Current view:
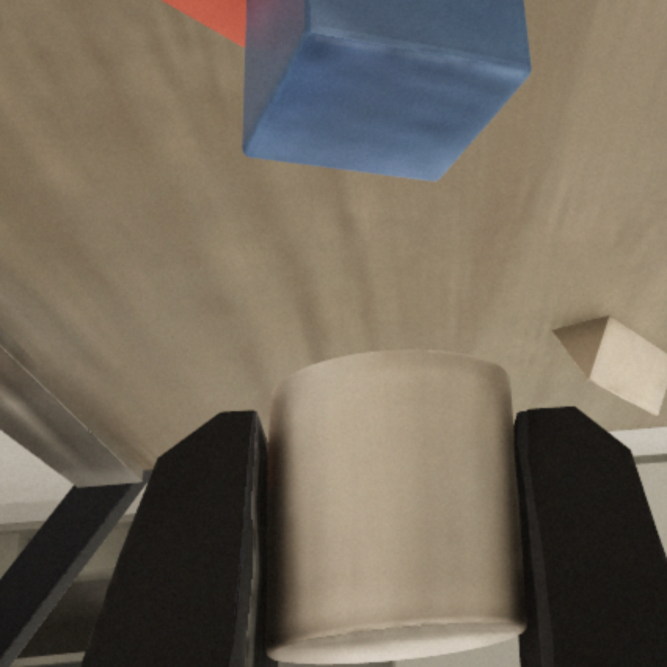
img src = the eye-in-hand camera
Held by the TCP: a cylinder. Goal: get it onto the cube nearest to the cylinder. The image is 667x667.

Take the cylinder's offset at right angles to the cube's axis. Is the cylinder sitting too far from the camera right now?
Yes
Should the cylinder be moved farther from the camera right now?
No
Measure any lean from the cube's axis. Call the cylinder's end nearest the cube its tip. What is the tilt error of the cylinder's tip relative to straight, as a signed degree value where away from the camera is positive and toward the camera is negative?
+3°
